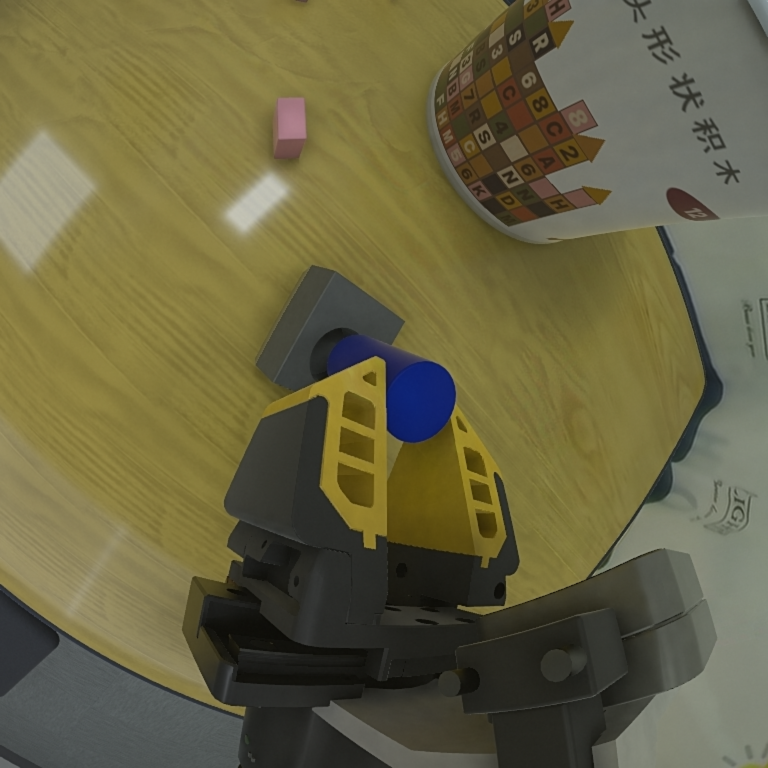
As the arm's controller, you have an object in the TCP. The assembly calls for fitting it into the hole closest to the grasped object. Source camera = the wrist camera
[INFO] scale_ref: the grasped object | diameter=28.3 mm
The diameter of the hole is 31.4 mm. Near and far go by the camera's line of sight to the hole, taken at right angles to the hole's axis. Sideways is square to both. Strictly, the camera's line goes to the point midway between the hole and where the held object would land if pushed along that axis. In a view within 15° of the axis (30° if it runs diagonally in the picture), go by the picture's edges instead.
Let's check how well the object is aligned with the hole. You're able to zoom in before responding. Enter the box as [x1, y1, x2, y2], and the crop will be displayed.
[290, 270, 500, 480]
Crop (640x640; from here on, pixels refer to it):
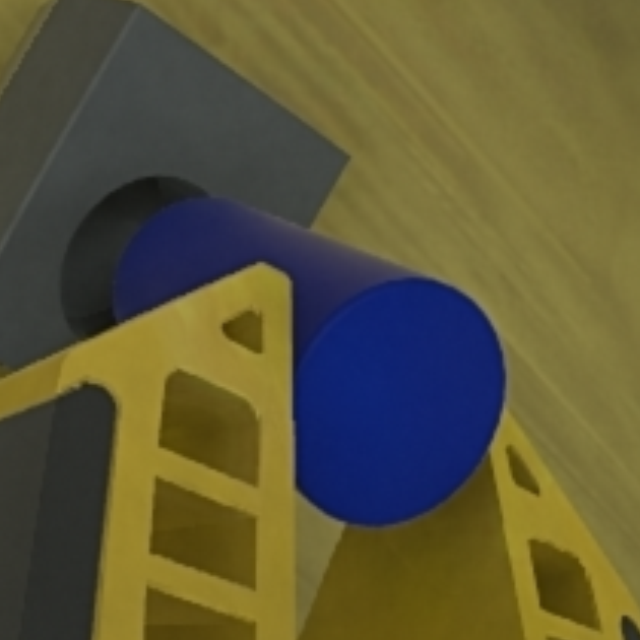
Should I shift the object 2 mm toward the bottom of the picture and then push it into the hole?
Not yet. Tilt the object's tail end 13° away from the viewer, pivoting on its leading end. Then make that move, and guide it straight in.
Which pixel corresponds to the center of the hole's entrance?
[148, 271]
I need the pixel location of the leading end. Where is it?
[201, 289]
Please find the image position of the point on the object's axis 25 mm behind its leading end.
[272, 331]
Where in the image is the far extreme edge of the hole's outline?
[212, 311]
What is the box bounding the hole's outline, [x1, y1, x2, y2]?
[59, 176, 230, 362]
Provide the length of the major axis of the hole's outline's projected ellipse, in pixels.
197
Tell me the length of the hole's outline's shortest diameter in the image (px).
158
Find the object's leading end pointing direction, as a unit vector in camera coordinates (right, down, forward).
[-0.44, -0.26, 0.86]
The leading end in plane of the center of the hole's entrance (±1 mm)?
no
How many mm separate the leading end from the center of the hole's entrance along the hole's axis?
14 mm
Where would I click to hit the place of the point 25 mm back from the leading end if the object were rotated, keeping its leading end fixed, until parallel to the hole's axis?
[301, 350]
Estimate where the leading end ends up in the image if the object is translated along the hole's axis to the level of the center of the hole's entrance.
[155, 260]
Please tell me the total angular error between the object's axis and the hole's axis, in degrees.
13
